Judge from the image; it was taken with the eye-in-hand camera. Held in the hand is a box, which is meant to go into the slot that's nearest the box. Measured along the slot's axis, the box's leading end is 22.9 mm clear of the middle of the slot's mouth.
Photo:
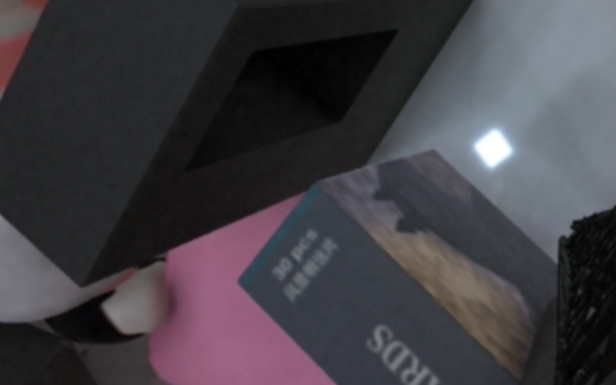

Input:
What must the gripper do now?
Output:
Swing the box's back end 4° toward the top of the picture, pivoting on its leading end. Roll it 5° counterclockwise, as seen from its back end. Shift the box 12 mm toward the top of the picture and 6 mm to the far side. Then guide it straight in.

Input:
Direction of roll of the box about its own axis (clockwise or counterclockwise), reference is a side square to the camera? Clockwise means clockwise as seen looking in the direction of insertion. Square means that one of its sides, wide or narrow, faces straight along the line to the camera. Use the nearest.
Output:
counterclockwise
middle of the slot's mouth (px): (304, 92)
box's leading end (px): (345, 205)
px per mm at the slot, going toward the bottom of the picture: 5.0
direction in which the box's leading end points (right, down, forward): [-0.73, -0.66, 0.18]
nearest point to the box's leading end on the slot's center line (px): (390, 162)
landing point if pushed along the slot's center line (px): (257, 131)
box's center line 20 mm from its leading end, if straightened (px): (426, 272)
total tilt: 4°
